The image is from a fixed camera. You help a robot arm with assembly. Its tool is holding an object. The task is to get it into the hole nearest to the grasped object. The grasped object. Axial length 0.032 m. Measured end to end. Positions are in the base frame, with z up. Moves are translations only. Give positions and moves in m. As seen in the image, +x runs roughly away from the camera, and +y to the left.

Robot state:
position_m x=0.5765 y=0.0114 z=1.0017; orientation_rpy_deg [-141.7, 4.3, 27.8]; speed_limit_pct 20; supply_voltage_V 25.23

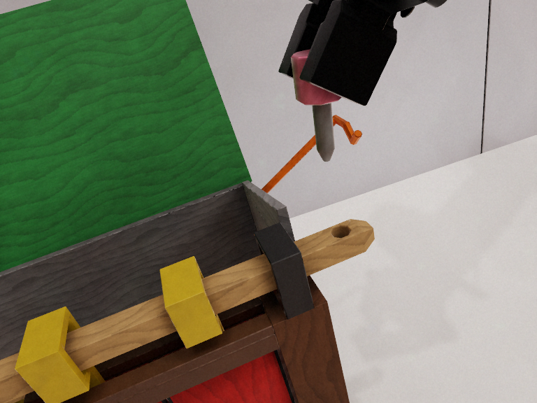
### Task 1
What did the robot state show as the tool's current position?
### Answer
x=0.5765 y=0.0114 z=1.0017

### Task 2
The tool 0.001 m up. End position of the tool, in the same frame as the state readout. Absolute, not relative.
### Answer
x=0.5765 y=0.0114 z=1.0027

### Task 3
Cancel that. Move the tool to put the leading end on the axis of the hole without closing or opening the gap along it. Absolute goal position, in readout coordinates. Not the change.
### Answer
x=0.5761 y=0.0109 z=1.0017

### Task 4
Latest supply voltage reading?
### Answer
25.23 V
